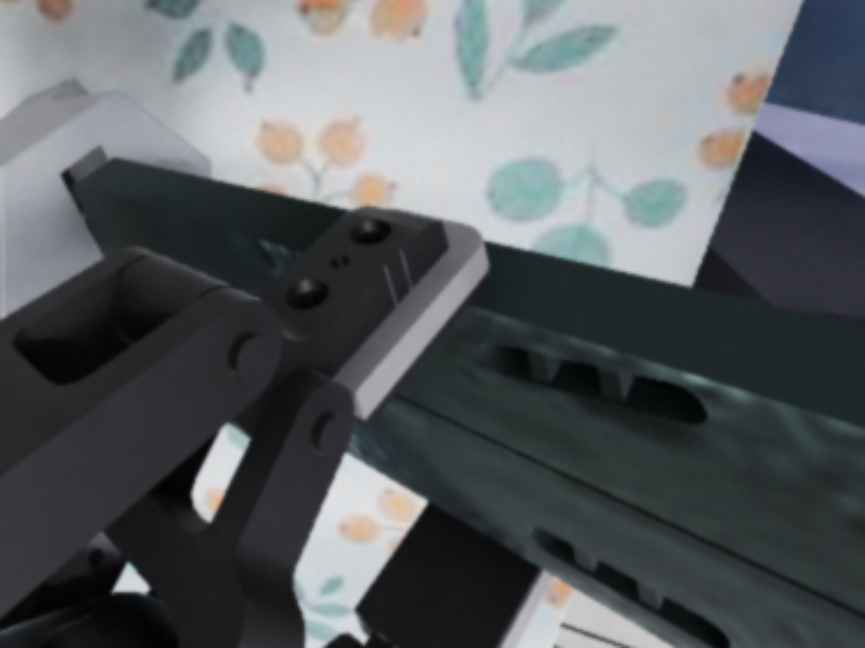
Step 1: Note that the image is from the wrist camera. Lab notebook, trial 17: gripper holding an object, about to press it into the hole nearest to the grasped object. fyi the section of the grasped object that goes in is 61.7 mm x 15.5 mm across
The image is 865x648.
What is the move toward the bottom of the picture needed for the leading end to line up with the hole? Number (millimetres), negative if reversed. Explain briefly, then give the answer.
Leading end at [122, 244], hole at [122, 239]
Gap along the axis ≈ 4.4 mm
Pushed straight in, it lands at [114, 243]
Its miss has a component of 4.4 px toward the bottom of the picture
Scale that way ≈ 2.99 px/mm
Offset = 4.4 / 2.99 = 1.5 mm
Final answer: -1.5

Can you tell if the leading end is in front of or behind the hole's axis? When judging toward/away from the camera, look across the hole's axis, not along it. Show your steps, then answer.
Leading end at [122, 244], hole at [122, 239]
Gap along the axis ≈ 4.4 mm
Pushed straight in, it lands at [114, 243]
Its miss has a component of 7.2 px toward the viewer
Scale that way ≈ 2.33 px/mm
Offset = 7.2 / 2.33 = 3.1 mm
Final answer: in front

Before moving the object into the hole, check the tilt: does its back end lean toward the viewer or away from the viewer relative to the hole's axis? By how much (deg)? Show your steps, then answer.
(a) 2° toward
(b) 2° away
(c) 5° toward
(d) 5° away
Leading end at [122, 244]
50 mm back along its center line: [222, 286]
If it were straight, that would be at [231, 256]
The difference has a component of 5.1 px toward the viewer
At about 2.52 px/mm, that's 5.1 / 2.52 = 2.0 mm
Its back end leans asin(2.0 / 50) = 2° that way, so its leading end points away from the viewer
Final answer: a

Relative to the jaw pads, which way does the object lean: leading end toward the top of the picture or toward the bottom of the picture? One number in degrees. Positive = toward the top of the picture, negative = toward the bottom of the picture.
0

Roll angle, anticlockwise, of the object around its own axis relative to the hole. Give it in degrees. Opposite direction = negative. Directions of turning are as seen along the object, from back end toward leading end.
0

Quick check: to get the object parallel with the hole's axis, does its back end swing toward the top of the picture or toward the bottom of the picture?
up

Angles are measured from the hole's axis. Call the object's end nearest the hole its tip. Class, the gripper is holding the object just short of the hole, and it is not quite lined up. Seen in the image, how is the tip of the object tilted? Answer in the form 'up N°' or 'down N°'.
up 9°

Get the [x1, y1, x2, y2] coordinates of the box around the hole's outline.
[59, 144, 178, 333]

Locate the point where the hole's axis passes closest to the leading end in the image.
[130, 240]
